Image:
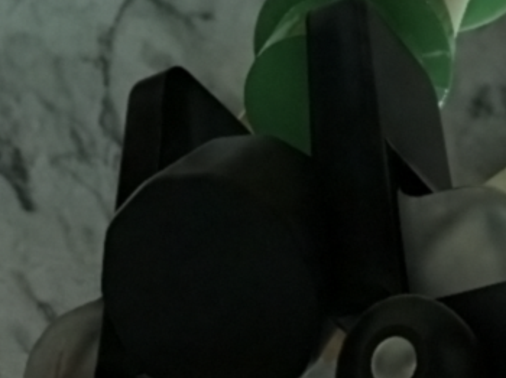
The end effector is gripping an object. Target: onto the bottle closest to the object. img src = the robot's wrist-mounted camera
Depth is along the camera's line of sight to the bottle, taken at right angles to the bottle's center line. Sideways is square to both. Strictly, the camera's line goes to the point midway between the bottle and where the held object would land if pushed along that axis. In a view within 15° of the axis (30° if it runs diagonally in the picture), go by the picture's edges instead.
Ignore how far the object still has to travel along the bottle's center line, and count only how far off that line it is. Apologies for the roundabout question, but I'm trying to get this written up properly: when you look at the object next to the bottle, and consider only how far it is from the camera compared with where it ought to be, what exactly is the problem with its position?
It's too far from the camera

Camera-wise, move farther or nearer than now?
Nearer

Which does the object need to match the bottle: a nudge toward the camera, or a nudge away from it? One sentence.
It needs a nudge toward the camera.

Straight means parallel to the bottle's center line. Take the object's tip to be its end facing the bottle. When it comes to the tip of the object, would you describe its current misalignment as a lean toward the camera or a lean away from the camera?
Away

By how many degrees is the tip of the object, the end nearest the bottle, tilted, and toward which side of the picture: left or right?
8° to the right

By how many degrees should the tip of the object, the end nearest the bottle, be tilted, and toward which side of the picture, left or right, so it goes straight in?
8° to the left

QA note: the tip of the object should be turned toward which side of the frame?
Left
